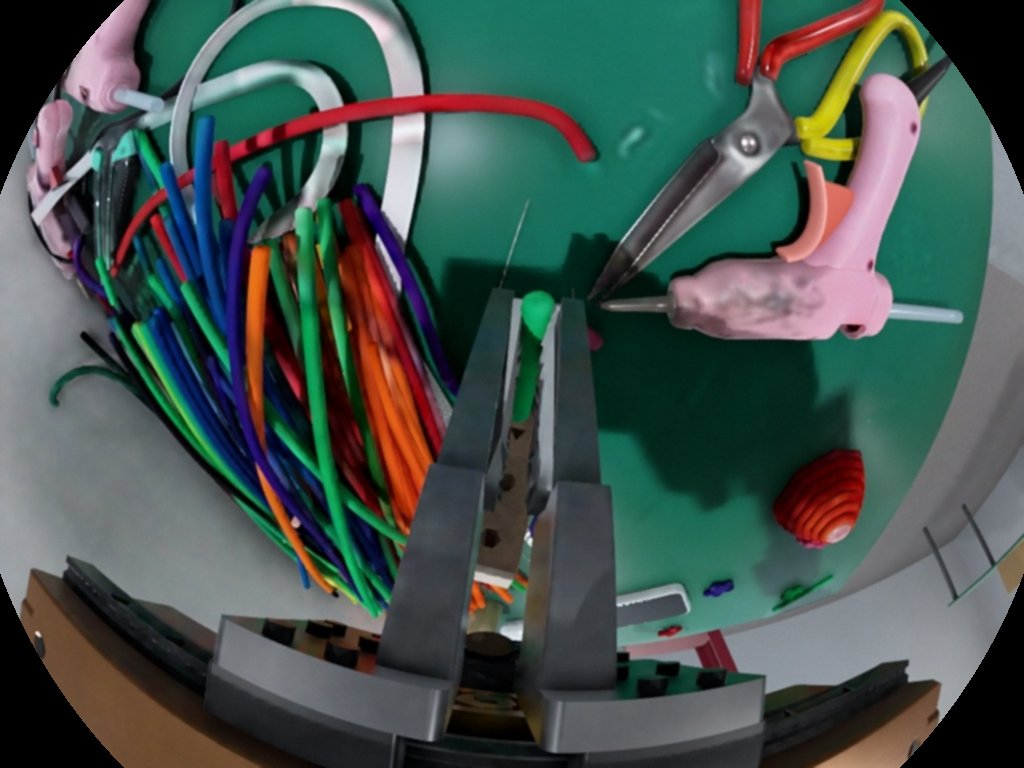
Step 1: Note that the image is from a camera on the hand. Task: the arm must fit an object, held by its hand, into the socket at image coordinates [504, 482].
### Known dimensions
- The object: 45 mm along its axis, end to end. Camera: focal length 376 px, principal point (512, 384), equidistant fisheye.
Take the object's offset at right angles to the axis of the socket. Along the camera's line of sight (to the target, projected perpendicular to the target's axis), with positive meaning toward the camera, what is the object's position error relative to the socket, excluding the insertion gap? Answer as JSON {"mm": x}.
{"mm": -9}
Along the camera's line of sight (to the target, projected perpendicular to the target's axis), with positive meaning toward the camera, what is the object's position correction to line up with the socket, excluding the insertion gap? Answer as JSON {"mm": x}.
{"mm": 9}
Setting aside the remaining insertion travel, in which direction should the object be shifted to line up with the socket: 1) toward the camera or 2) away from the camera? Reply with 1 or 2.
1
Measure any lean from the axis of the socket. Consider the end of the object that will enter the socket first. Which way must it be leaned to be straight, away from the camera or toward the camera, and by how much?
Toward the camera, 5°
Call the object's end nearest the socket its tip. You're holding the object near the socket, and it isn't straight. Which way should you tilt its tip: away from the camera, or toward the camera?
toward
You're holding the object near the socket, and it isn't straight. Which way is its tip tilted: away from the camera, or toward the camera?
away
